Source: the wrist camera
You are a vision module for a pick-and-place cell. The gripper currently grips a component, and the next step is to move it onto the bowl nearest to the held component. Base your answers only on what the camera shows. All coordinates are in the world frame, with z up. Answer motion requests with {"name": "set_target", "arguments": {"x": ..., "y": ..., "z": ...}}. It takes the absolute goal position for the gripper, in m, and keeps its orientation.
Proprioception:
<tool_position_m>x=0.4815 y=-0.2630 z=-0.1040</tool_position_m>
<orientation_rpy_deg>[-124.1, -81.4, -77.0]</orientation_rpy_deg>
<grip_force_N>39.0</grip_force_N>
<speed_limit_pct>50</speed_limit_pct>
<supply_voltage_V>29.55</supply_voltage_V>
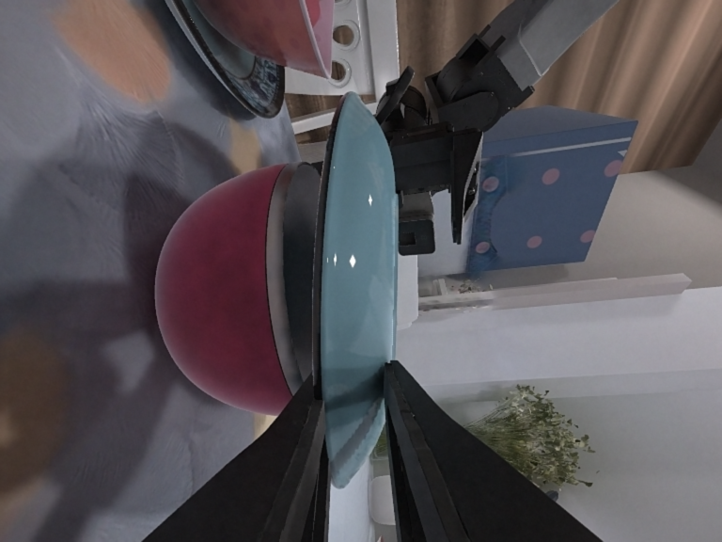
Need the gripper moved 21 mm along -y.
{"name": "set_target", "arguments": {"x": 0.4815, "y": -0.2840, "z": -0.1040}}
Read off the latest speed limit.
50%
